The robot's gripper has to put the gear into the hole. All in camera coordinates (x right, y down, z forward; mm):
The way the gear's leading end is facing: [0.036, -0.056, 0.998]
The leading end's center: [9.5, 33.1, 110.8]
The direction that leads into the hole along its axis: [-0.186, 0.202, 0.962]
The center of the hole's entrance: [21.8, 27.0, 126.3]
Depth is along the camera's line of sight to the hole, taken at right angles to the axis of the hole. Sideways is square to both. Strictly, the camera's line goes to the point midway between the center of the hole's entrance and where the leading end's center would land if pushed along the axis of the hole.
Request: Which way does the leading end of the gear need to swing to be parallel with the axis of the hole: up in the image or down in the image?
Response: Down
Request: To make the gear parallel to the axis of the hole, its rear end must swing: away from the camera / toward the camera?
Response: Away
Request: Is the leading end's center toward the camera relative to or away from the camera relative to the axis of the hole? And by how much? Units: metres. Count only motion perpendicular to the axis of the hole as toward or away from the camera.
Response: Toward, 0.0134 m
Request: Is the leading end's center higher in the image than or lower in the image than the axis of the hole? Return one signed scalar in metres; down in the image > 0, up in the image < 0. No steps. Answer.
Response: 0.0110
